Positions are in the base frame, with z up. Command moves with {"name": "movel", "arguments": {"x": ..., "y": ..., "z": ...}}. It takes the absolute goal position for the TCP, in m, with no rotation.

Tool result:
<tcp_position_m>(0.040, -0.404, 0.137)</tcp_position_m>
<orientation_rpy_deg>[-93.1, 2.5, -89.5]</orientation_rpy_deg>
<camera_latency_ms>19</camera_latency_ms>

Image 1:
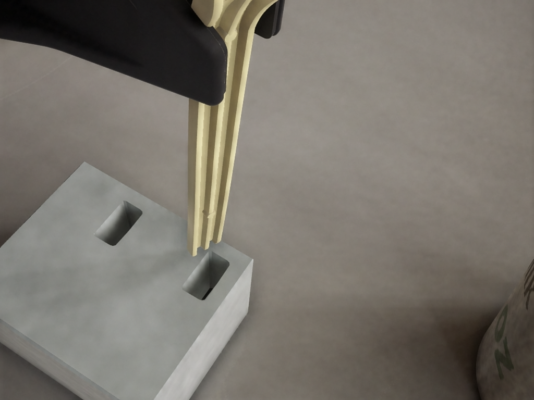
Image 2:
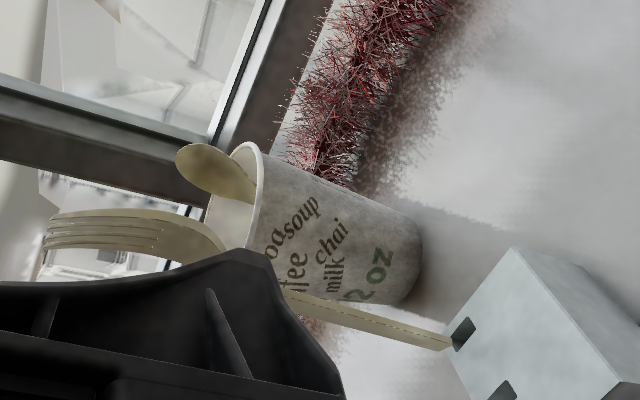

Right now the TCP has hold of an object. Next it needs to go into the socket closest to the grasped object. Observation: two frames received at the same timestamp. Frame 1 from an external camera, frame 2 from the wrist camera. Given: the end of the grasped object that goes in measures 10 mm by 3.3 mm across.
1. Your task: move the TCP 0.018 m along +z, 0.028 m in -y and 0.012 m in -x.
{"name": "movel", "arguments": {"x": 0.028, "y": -0.432, "z": 0.155}}
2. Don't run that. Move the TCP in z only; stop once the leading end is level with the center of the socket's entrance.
{"name": "movel", "arguments": {"x": 0.040, "y": -0.404, "z": 0.129}}
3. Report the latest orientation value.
[-93.1, 2.5, -89.5]
